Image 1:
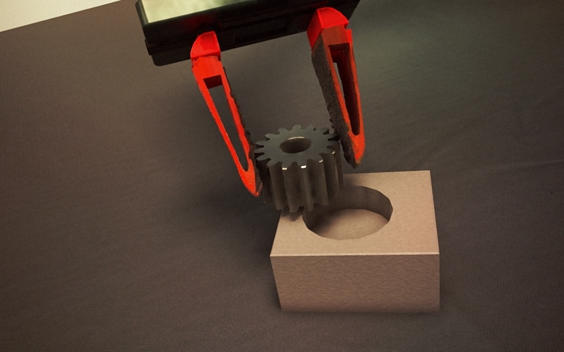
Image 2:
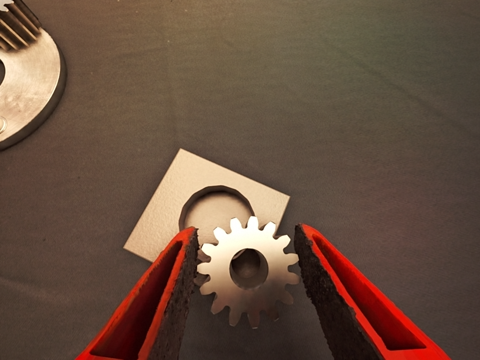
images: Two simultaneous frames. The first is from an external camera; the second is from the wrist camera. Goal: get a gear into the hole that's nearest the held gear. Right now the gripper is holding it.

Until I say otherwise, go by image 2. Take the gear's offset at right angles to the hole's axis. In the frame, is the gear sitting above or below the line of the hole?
Below

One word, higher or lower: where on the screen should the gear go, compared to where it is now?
higher

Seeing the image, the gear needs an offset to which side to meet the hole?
The left
